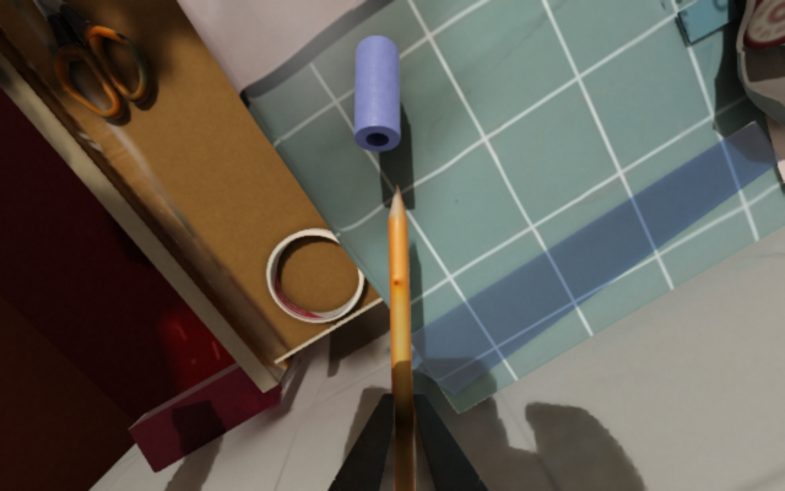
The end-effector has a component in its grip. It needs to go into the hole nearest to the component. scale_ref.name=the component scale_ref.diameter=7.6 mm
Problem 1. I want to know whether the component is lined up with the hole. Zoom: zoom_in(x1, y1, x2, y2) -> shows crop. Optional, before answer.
zoom_in(310, 100, 460, 250)
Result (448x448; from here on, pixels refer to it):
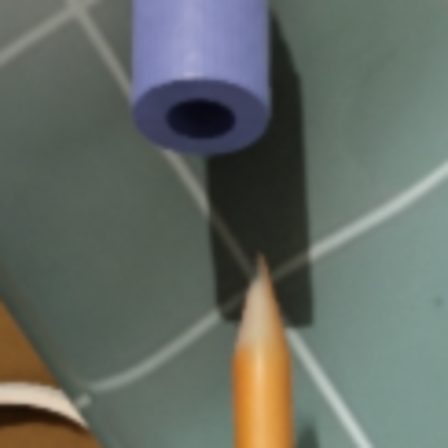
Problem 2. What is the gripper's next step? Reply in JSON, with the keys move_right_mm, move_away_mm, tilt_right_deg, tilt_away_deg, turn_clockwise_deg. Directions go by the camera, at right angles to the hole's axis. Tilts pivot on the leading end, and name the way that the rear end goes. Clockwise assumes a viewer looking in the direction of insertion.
{"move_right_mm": -7.4, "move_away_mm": -4.5, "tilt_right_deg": -1, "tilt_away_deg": -4, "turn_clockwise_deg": 0}
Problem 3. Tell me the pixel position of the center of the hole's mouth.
[200, 120]
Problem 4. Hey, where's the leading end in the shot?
[259, 252]
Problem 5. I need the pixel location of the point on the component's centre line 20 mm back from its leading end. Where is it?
[263, 404]
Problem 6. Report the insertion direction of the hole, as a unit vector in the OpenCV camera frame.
[-0.01, -0.99, 0.15]
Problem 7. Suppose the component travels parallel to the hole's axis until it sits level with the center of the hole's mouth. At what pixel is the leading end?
[258, 139]
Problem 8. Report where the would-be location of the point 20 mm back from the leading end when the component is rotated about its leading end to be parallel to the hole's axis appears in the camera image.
[260, 403]
